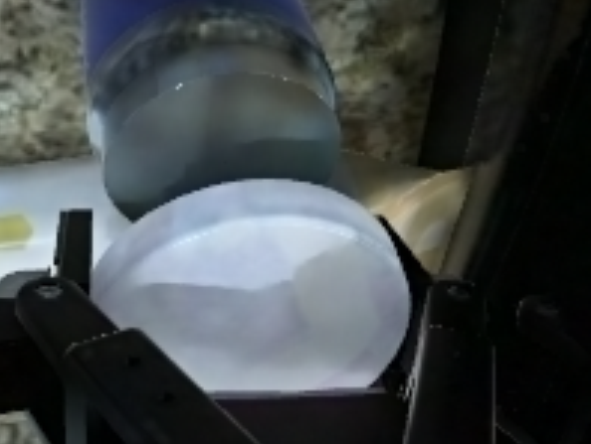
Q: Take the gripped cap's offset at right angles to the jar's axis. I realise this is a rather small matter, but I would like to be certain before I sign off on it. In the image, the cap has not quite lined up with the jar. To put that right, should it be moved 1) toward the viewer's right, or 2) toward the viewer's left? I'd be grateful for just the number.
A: 1

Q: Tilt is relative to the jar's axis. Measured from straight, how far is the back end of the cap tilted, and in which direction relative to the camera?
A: 12°, toward the camera

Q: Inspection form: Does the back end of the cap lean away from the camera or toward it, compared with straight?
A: The back end leans 12° toward the camera.

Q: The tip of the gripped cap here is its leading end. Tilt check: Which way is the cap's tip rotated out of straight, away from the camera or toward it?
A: The tip is rotated 12° away from the camera.
